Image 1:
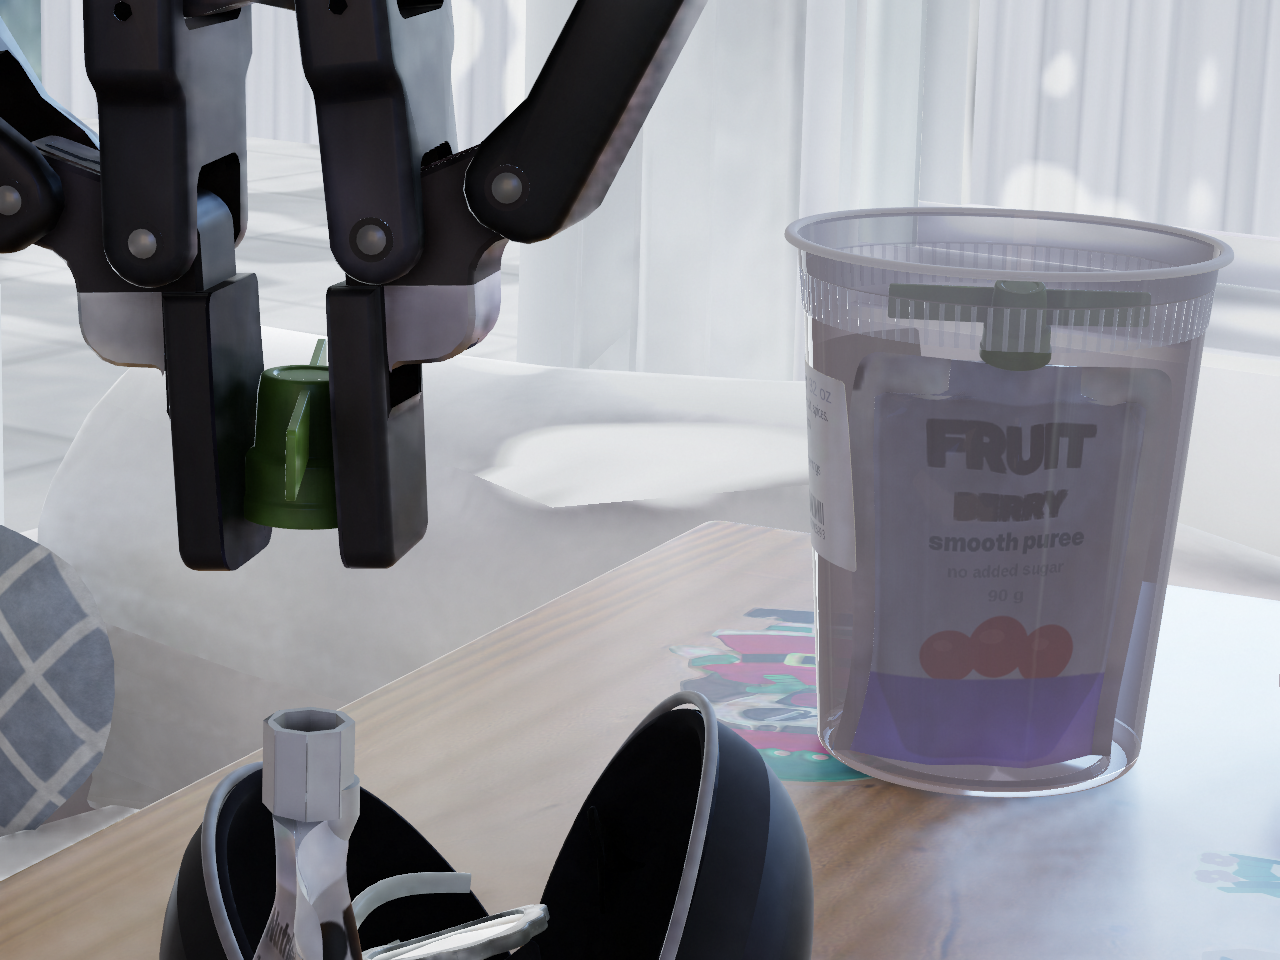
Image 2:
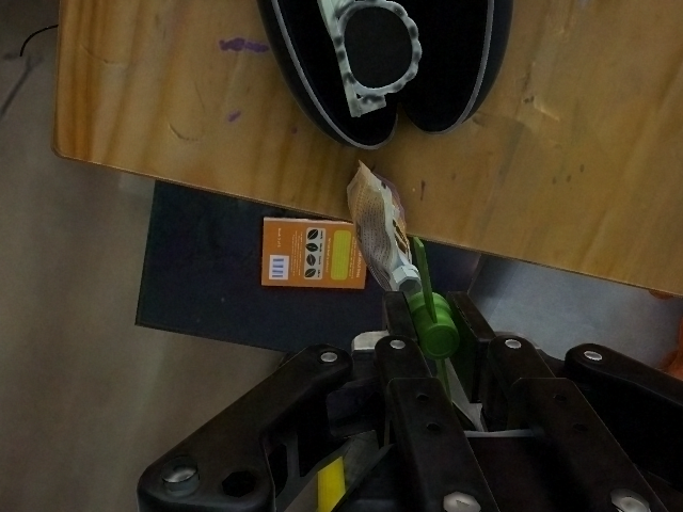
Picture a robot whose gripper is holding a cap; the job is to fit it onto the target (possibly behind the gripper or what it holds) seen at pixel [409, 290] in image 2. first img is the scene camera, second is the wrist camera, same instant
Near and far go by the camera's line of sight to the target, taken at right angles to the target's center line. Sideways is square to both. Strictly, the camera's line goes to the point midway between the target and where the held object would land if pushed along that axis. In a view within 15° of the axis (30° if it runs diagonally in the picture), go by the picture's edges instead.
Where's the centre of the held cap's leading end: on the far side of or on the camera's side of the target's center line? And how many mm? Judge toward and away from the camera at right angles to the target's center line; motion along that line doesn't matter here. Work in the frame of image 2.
Camera's side, 3 mm
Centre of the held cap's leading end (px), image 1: x=306, y=515
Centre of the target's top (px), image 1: x=309, y=720
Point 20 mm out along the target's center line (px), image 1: x=310, y=580
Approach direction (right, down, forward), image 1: [-0.04, 0.97, 0.23]
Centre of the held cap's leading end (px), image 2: x=424, y=314
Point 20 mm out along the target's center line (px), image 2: x=421, y=311
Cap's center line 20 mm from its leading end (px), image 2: x=440, y=343
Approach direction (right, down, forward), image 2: [-0.09, -0.32, 0.94]
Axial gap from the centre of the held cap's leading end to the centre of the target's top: 28 mm
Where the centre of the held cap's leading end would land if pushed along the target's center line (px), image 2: x=406, y=284
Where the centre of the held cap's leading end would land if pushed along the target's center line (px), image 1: x=304, y=714

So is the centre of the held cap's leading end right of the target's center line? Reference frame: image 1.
No

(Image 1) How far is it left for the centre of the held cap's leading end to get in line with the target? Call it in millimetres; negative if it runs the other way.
-1

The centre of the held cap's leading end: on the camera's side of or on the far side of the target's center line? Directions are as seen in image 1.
Far side

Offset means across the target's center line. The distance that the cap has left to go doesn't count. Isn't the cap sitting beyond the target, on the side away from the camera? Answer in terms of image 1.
Yes
